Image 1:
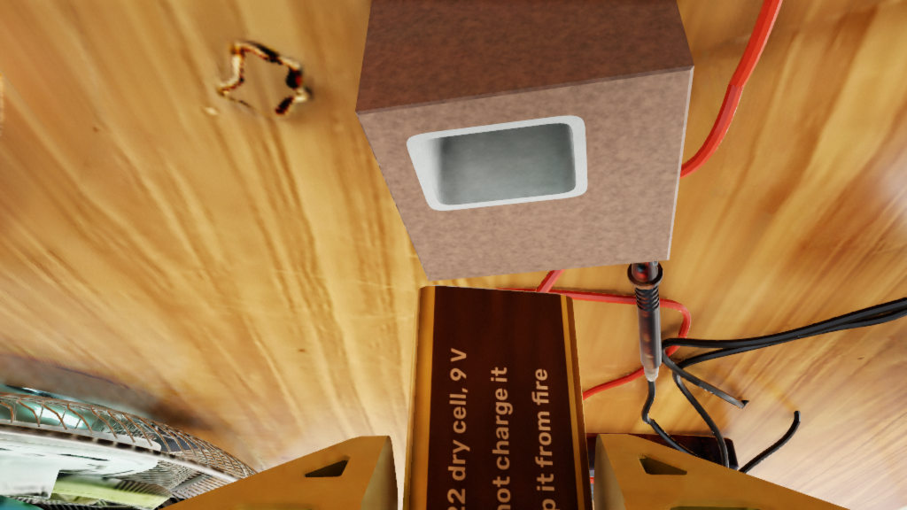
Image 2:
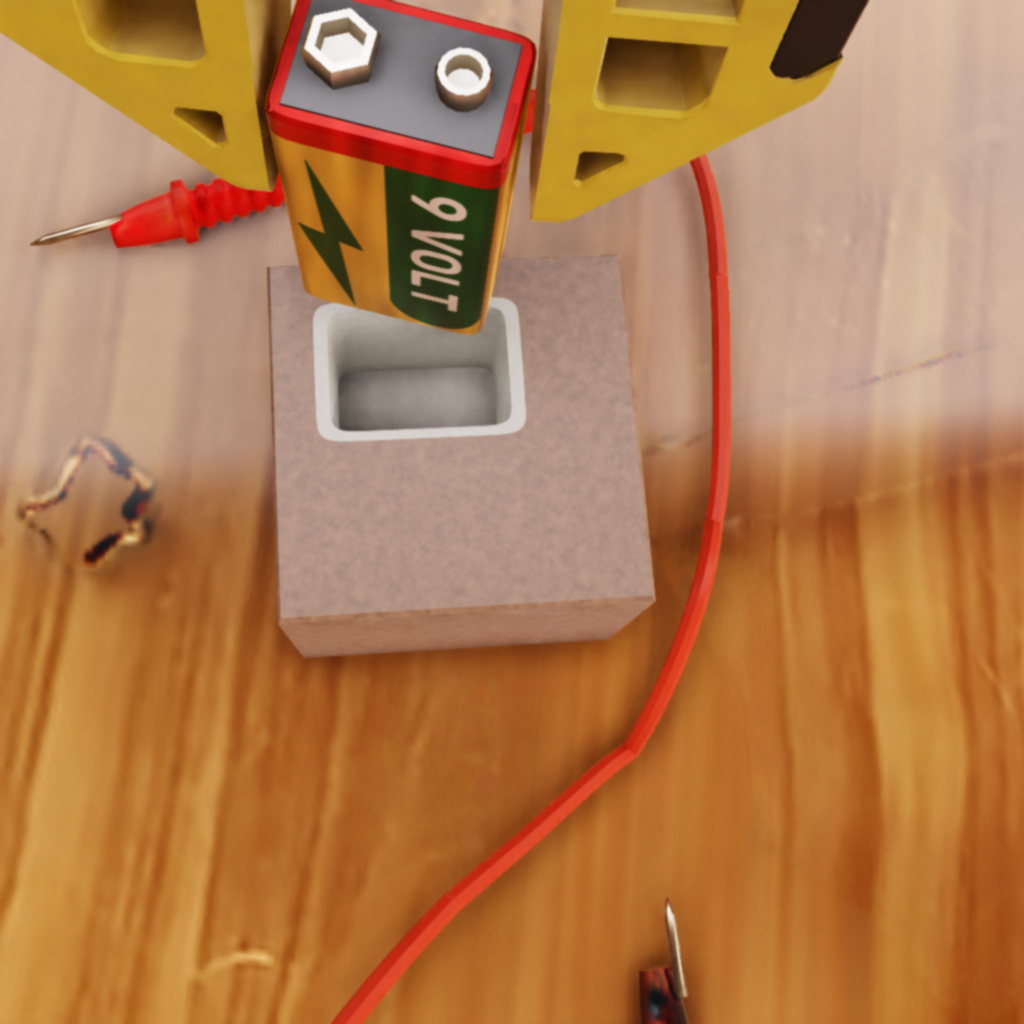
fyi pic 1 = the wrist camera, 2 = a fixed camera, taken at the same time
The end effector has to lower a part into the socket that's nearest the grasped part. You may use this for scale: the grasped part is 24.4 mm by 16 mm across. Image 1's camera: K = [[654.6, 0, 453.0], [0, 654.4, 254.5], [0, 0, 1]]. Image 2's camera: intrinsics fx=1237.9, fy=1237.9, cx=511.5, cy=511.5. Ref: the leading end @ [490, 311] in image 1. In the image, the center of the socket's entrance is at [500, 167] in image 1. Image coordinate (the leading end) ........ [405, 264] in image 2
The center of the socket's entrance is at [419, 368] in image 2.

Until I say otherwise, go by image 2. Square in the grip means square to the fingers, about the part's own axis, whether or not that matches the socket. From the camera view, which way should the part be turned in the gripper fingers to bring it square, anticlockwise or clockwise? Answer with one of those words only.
anticlockwise
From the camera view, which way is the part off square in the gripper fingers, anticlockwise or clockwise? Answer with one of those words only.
clockwise
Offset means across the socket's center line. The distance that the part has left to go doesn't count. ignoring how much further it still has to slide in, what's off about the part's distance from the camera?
it's too far
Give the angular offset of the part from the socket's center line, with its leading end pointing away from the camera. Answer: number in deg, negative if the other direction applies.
1
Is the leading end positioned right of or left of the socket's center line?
Left
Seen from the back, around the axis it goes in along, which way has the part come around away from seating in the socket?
Clockwise
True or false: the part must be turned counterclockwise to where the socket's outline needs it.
True
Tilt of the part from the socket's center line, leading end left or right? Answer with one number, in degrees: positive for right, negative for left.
0
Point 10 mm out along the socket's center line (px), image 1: [501, 207]
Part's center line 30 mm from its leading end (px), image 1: [492, 503]
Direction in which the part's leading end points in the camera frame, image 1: [0.02, -0.83, 0.55]
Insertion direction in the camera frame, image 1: [0.02, -0.83, 0.56]
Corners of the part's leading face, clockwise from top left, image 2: [331, 188], [507, 232], [480, 341], [299, 296]
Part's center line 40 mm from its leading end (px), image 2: [403, 103]
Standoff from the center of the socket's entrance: 33.3 mm
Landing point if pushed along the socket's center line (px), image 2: [406, 351]
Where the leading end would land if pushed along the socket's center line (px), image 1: [488, 158]
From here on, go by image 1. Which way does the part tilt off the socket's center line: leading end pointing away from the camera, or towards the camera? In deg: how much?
Towards, 1°
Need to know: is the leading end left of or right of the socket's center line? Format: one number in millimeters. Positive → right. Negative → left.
-2.3
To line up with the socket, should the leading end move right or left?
Right
